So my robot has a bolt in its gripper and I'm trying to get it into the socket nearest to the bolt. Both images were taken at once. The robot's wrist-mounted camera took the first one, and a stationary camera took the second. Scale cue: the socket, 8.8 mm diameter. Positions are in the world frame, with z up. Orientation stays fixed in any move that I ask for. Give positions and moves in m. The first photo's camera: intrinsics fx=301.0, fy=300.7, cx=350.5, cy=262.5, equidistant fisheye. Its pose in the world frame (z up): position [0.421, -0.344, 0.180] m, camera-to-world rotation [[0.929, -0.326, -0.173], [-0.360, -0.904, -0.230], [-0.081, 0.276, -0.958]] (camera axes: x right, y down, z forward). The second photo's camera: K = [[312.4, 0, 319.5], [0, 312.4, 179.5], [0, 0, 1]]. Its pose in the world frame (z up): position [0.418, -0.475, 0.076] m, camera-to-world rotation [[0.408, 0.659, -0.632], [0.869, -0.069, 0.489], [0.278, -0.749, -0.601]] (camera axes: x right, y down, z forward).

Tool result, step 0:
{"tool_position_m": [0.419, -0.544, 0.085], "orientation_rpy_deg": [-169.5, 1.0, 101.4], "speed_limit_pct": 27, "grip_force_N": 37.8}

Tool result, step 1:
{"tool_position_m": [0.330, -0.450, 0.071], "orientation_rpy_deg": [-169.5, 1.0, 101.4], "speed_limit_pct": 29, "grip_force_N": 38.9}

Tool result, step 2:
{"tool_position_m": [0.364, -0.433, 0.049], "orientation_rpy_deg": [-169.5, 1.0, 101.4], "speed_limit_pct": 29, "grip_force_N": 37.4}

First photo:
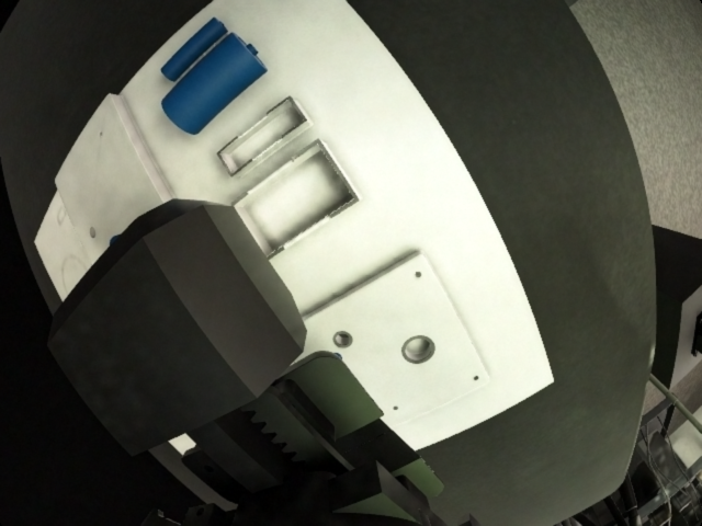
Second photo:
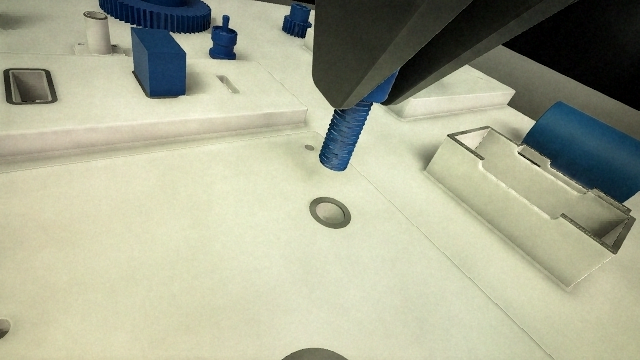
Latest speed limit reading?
29%

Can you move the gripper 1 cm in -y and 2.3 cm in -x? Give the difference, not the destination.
[-0.023, -0.010, 0.000]
